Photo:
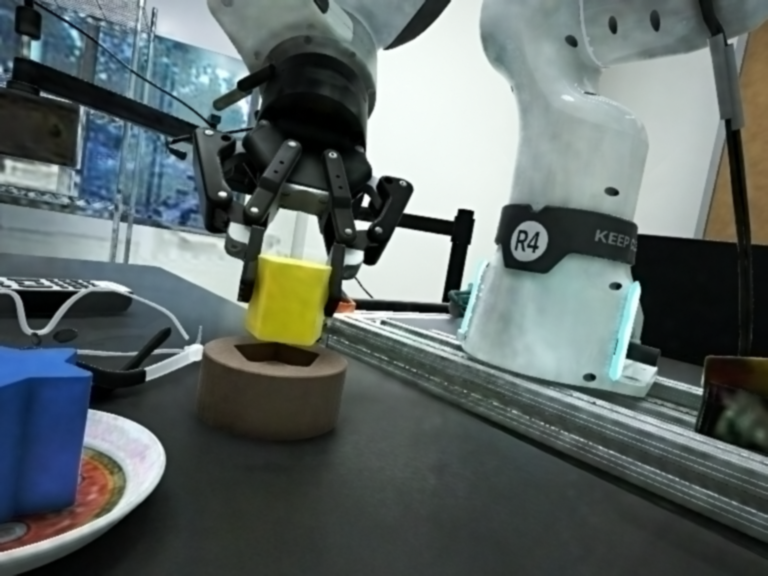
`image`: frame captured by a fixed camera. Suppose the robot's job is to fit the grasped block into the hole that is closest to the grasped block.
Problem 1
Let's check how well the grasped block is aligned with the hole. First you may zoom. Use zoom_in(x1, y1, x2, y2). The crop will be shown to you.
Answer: zoom_in(200, 230, 370, 400)
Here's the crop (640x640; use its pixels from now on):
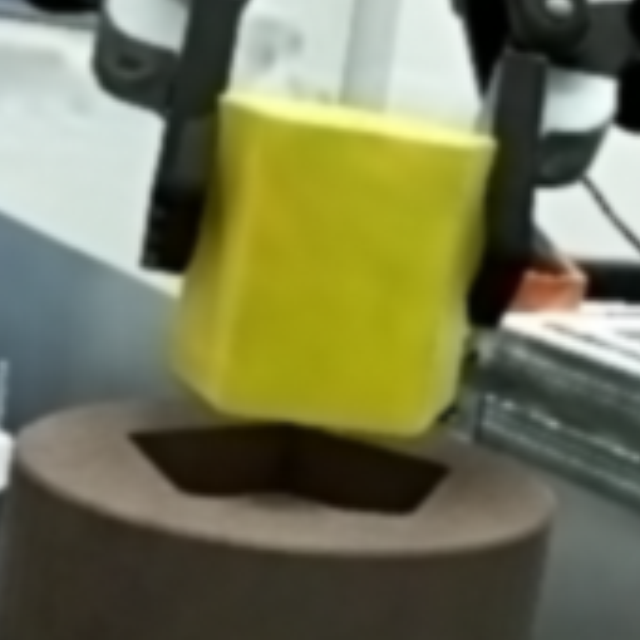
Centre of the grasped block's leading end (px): (315, 396)
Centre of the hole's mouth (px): (294, 464)
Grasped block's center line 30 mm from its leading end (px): (350, 186)
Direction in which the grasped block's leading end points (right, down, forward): [-0.18, 0.98, 0.09]
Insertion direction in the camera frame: [-0.17, 0.98, 0.09]
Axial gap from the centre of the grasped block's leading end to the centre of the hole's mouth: 9 mm
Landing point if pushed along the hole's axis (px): (305, 459)
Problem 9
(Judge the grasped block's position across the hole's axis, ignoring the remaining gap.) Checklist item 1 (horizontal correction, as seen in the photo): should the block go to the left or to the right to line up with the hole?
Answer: Left
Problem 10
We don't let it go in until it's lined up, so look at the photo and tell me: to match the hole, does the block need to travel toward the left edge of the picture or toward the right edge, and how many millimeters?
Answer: Toward the left edge, 1 mm
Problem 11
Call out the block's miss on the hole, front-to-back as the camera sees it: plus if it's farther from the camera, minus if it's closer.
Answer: +4 mm
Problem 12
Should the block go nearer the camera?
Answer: Yes
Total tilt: 1.0°
